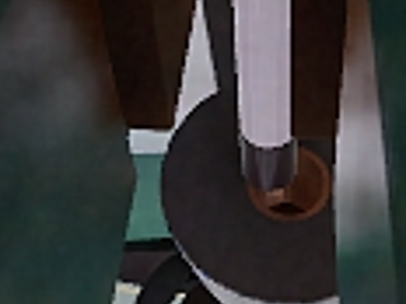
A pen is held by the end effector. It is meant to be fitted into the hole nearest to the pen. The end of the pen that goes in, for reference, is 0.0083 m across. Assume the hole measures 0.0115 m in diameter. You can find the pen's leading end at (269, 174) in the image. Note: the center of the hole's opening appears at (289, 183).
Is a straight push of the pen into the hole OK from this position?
No. Swing the pen's tail end 21 degrees toward the viewer, pivoting on its leading end. Move the pen 3.1 mm to the right. Then guide it straight in.
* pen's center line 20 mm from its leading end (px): (267, 91)
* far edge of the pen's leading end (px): (270, 155)
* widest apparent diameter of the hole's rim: 71 px
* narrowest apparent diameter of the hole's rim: 63 px
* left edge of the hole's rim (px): (253, 181)
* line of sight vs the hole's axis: 15 degrees
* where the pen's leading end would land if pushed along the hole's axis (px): (269, 185)
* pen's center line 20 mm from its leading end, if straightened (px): (269, 135)
